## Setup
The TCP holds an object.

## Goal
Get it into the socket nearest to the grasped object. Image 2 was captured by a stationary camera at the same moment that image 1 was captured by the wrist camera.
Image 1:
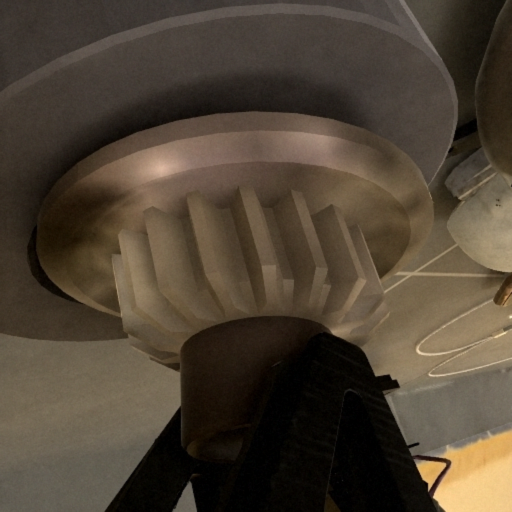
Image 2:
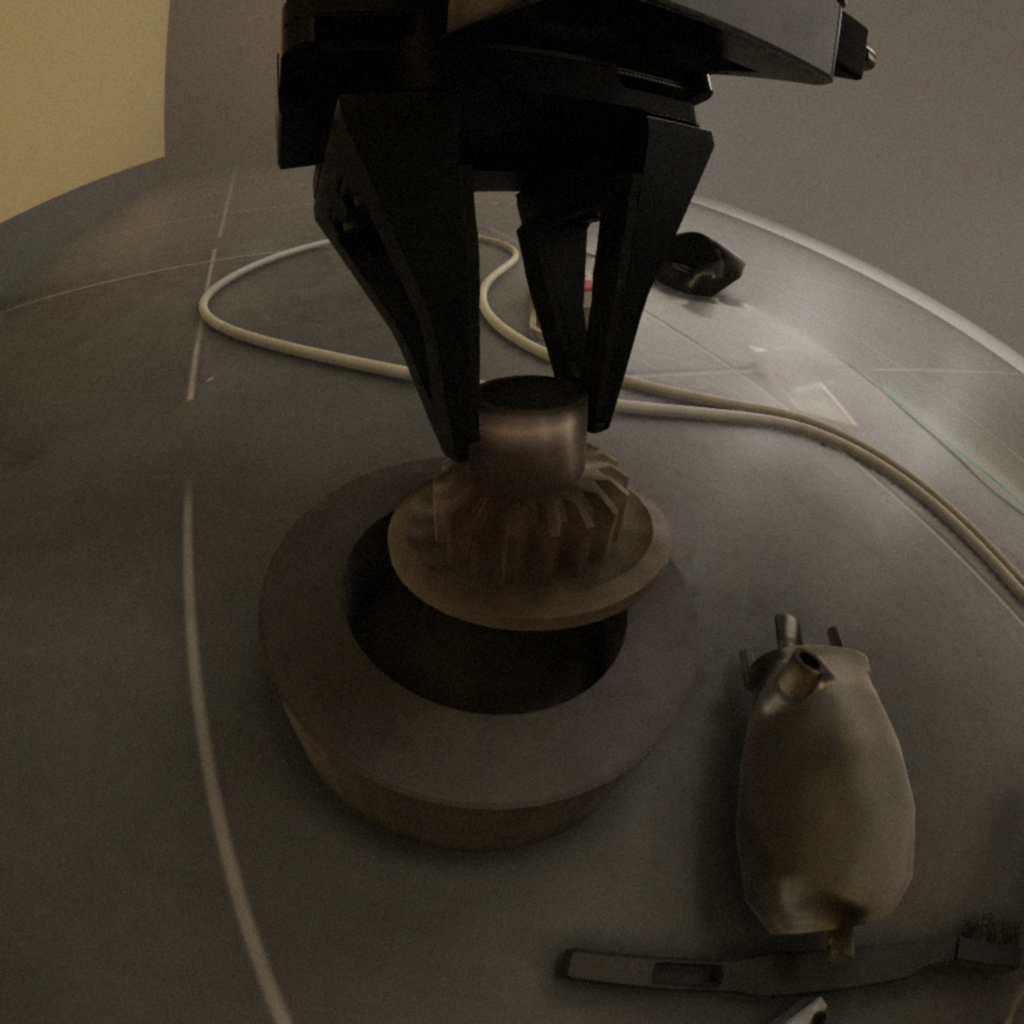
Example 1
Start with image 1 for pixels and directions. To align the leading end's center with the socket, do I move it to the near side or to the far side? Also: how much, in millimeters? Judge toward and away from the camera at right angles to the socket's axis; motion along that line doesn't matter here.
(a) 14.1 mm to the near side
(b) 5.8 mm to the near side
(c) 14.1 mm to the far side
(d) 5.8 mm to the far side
c
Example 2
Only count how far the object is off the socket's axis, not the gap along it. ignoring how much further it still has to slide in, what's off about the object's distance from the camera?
it's too close
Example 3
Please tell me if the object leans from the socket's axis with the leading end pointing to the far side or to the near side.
far side
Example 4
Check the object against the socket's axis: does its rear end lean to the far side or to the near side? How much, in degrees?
near side, 4.8°
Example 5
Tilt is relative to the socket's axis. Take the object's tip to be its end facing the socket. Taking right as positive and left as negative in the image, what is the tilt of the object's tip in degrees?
11.7°
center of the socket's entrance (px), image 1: (208, 232)
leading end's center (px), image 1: (237, 232)
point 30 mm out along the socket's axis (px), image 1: (246, 343)
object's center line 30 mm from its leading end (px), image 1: (252, 364)
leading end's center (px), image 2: (527, 538)
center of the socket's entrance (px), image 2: (485, 586)
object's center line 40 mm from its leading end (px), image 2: (524, 409)
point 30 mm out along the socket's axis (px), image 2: (497, 507)
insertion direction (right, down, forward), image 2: [-0.13, 0.75, 0.65]
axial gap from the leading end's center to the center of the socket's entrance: 9.9 mm
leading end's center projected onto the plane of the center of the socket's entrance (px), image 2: (522, 561)
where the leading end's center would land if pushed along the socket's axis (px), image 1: (224, 196)
